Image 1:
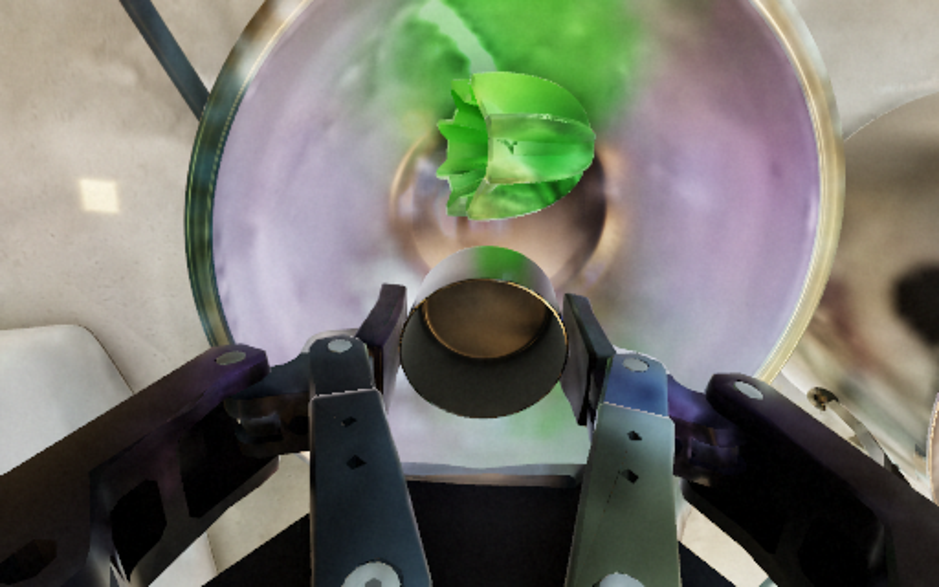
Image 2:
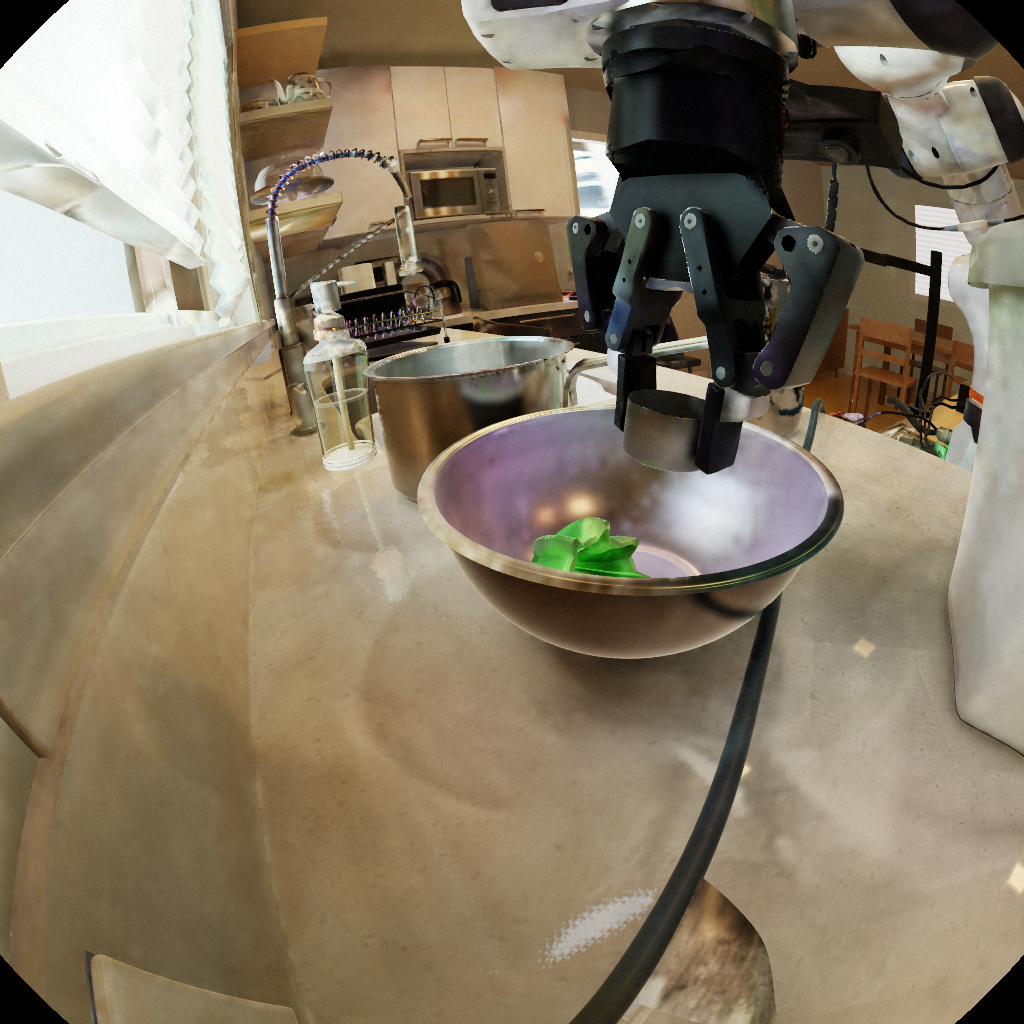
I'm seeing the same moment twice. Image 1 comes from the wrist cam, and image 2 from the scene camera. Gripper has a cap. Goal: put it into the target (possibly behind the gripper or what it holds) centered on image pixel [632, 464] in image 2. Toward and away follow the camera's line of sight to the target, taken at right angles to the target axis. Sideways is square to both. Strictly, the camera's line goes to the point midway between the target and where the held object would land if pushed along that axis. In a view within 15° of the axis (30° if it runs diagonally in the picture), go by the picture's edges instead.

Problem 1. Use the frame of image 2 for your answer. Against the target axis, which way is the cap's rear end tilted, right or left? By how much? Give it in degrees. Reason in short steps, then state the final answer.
Leading end at (665, 454)
20 mm back along its center line: (672, 414)
If it were straight, that would be at (666, 413)
The difference has a component of 6.0 px right
At about 2.21 px/mm, that's 6.0 / 2.21 = 2.7 mm
Its rear end leans asin(2.7 / 20) = 8° that way, so its leading end points left
Answer: Right, 8 degrees
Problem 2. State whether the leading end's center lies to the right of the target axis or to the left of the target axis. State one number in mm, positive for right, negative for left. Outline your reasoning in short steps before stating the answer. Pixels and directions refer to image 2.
Leading end at (665, 454), target at (632, 464)
Gap along the axis ≈ 5.4 mm
Pushed straight in, it lands at (664, 465)
Its miss has a component of 32.2 px right
Scale that way ≈ 2.11 px/mm
Offset = 32.2 / 2.11 = 15.3 mm
Answer: +15.3
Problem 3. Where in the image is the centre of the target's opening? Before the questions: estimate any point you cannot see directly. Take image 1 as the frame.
(522, 270)
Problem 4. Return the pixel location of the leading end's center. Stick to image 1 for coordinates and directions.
(485, 307)
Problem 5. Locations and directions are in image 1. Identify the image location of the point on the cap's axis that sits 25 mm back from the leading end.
(487, 351)
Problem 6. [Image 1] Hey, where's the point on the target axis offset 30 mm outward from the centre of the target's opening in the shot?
(543, 306)
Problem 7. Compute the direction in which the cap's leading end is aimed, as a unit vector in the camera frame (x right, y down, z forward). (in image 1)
[0.02, -0.43, 0.90]
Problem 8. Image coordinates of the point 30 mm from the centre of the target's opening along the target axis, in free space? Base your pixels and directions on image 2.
(632, 402)
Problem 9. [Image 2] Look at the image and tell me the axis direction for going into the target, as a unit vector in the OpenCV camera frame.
[0.10, 0.87, 0.48]
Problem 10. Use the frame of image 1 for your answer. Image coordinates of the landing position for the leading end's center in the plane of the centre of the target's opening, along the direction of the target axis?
(484, 300)
